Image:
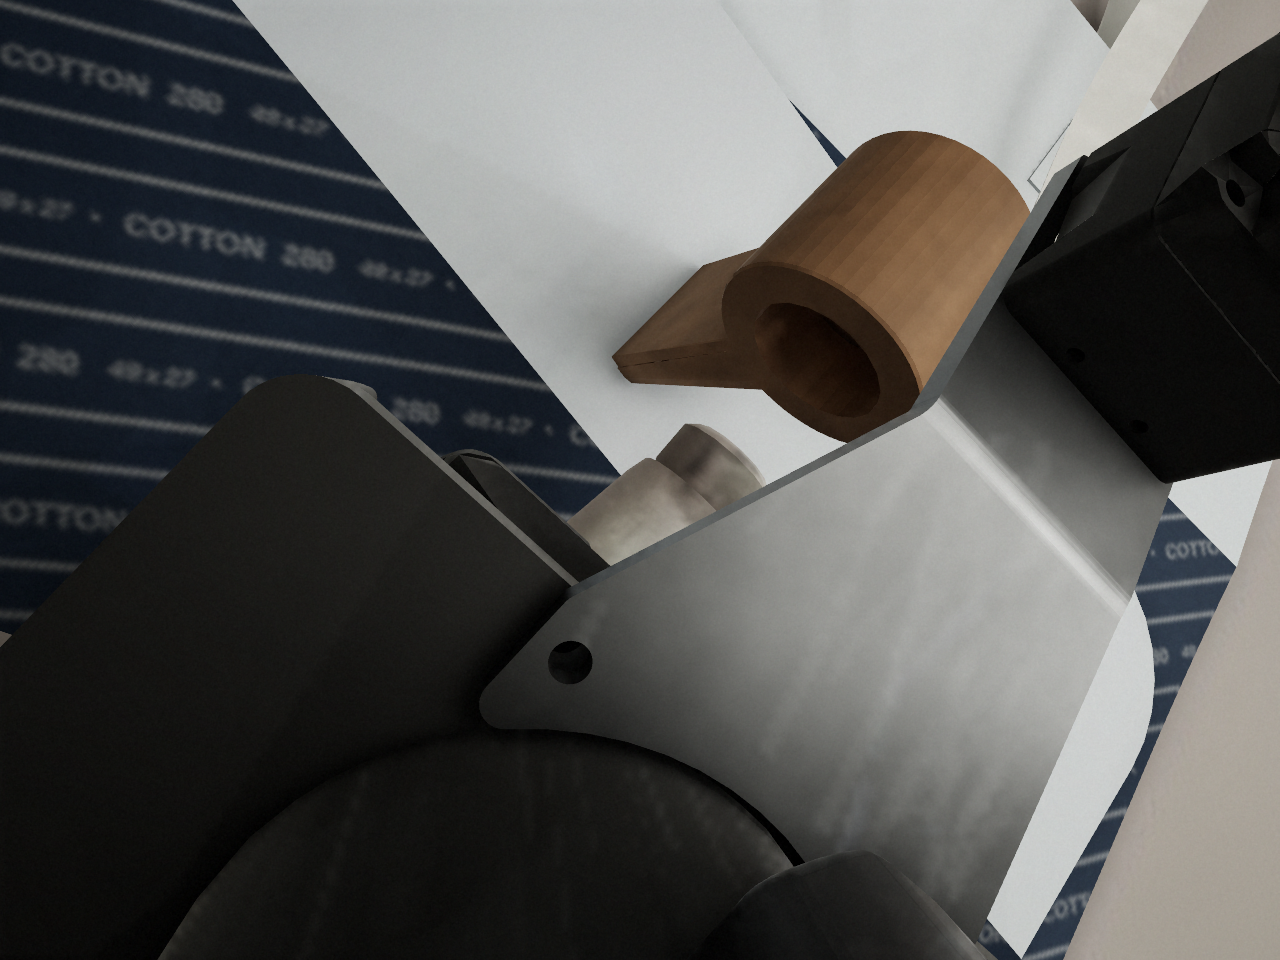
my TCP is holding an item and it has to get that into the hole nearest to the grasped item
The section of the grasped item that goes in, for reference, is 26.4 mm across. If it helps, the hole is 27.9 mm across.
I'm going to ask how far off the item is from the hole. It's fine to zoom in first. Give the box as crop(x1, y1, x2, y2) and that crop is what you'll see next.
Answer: crop(630, 230, 980, 580)
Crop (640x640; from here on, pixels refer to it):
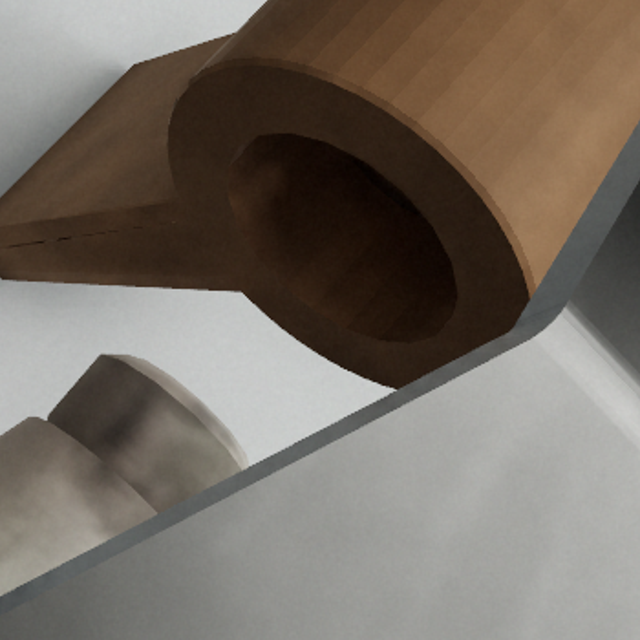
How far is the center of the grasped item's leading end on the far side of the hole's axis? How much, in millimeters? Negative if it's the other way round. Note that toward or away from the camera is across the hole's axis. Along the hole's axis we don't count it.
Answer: 15.2
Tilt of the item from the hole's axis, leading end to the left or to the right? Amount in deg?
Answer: Right, 1 degree
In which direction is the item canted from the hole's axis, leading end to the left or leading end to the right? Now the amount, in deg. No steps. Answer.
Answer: Right, 1 degree
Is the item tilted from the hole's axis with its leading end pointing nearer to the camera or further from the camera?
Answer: Nearer
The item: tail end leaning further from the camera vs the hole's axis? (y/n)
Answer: Yes
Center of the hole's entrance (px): (337, 242)
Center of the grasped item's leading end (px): (185, 414)
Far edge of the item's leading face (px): (171, 430)
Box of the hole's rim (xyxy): [227, 133, 455, 343]
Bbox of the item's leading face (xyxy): [112, 343, 261, 482]
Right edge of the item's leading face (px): (259, 481)
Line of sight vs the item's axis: 77 degrees
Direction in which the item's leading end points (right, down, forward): [0.68, -0.72, 0.14]
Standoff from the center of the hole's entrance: 18.9 mm
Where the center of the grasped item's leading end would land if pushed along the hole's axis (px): (288, 297)
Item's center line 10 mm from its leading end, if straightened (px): (127, 479)
